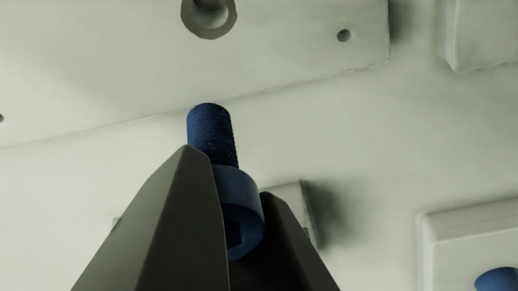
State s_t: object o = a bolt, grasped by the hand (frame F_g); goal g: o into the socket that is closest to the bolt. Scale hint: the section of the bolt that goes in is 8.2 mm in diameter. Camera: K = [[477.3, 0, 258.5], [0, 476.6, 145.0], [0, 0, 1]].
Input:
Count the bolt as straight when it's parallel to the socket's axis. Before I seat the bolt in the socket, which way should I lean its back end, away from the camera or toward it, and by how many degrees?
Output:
Away from the camera, by 4 degrees.
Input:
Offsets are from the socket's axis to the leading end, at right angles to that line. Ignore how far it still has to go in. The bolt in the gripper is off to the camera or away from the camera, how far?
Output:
Away from the camera, 7 mm.
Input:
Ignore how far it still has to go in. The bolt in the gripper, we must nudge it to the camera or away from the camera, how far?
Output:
To the camera, 7 mm.
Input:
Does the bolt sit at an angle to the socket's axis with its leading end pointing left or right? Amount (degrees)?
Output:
left, 5°
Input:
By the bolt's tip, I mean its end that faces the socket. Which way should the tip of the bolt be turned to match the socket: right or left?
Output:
Right
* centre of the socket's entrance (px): (208, 13)
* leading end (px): (208, 119)
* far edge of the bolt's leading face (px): (207, 137)
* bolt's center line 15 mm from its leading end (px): (214, 172)
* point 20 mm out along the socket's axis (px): (205, 60)
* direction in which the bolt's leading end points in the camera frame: [-0.14, -0.62, 0.77]
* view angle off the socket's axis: 26°
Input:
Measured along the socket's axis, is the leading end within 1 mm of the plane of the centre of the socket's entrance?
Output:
no
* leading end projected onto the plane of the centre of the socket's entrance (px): (212, 39)
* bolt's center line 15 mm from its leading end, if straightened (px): (205, 176)
